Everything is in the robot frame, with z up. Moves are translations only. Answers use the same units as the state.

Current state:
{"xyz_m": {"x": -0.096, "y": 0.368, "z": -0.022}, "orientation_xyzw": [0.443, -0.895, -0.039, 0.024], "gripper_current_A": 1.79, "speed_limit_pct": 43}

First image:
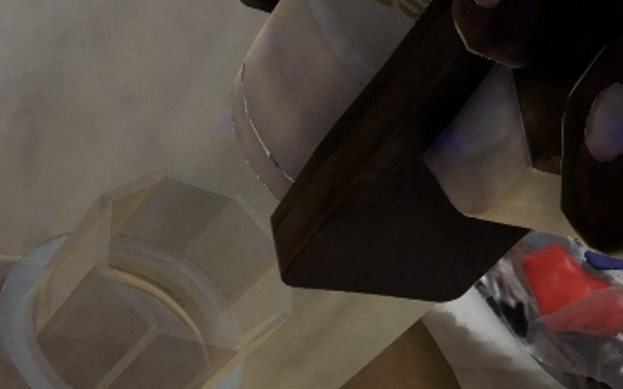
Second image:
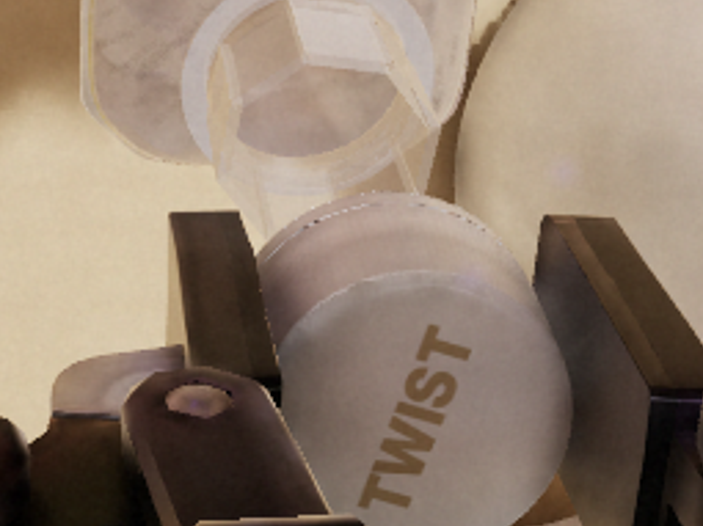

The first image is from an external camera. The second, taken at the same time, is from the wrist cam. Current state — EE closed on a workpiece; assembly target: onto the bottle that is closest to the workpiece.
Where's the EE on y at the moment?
0.368

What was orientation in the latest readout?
[0.443, -0.895, -0.039, 0.024]
